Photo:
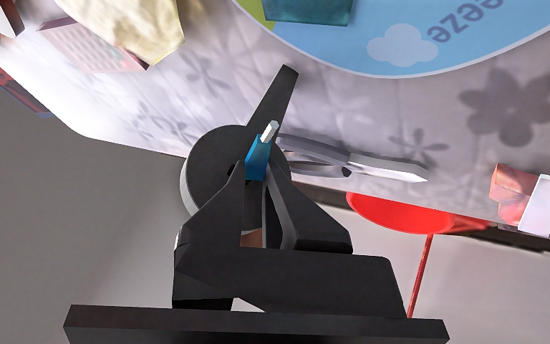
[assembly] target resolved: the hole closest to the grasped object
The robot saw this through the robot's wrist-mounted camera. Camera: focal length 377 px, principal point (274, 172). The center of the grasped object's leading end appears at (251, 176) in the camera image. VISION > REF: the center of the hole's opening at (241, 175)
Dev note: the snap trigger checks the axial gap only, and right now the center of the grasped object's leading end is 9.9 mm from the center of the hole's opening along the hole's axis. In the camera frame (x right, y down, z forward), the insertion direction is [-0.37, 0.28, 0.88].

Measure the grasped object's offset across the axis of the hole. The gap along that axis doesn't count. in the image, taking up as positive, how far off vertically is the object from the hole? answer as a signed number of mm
-3.1 mm
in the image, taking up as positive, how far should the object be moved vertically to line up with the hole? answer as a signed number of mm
+3.1 mm
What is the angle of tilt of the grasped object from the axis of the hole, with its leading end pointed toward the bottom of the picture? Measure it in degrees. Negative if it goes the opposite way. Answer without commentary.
8
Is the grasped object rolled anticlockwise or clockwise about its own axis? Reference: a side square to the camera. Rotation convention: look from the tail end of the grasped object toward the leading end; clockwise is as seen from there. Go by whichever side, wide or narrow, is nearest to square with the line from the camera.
anticlockwise
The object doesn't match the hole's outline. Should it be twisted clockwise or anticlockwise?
clockwise
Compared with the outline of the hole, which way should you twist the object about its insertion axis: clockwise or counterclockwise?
Twist it clockwise.
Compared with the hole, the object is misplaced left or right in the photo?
Right
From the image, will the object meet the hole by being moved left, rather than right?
Yes
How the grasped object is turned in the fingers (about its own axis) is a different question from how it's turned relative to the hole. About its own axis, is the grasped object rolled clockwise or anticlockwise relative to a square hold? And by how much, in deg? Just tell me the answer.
clockwise, 1 deg
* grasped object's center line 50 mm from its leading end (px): (270, 127)
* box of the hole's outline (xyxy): [226, 163, 256, 187]
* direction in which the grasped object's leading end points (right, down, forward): [-0.21, 0.43, 0.88]
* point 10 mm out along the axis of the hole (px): (247, 170)
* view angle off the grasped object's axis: 26 deg
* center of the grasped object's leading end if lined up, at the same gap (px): (247, 170)
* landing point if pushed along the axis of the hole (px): (245, 181)
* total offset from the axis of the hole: 0.0040 m
